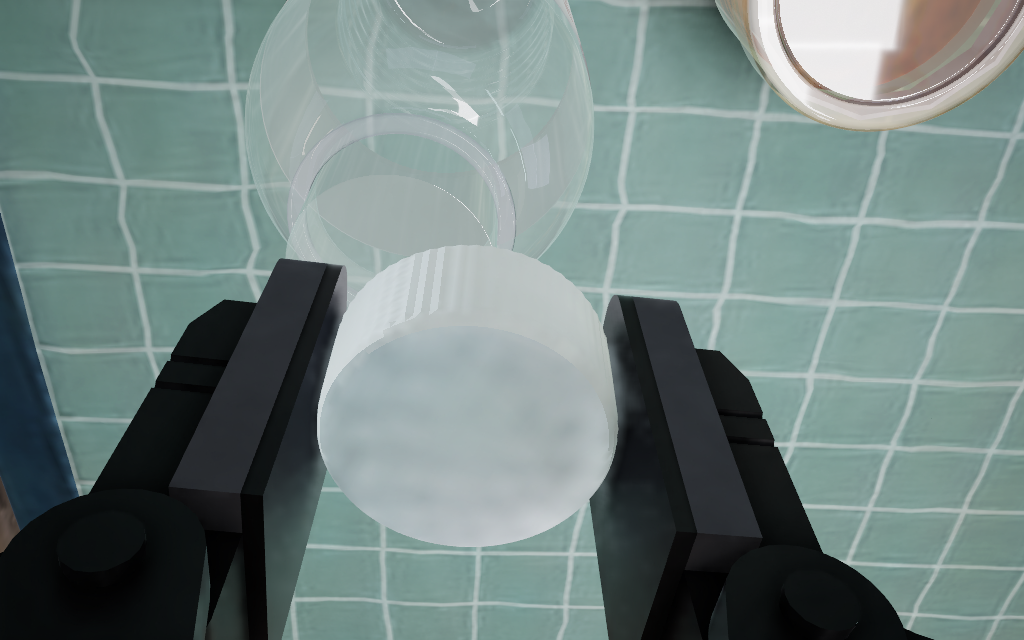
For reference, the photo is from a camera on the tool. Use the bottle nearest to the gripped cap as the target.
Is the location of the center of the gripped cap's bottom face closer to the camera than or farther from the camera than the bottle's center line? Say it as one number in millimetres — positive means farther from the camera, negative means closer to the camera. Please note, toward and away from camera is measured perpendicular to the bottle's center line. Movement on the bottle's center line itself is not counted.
2.1
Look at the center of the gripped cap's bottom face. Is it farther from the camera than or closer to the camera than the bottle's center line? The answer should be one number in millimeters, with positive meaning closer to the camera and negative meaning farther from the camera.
-2.1
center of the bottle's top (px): (391, 273)
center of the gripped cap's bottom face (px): (472, 365)
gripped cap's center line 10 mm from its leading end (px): (468, 421)
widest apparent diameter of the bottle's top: 214 px
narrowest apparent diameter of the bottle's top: 183 px
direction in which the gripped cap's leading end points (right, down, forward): [0.00, -0.53, 0.85]
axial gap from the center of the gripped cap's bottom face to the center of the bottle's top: 14.3 mm
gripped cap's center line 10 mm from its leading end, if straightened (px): (469, 421)
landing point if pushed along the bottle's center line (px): (475, 299)
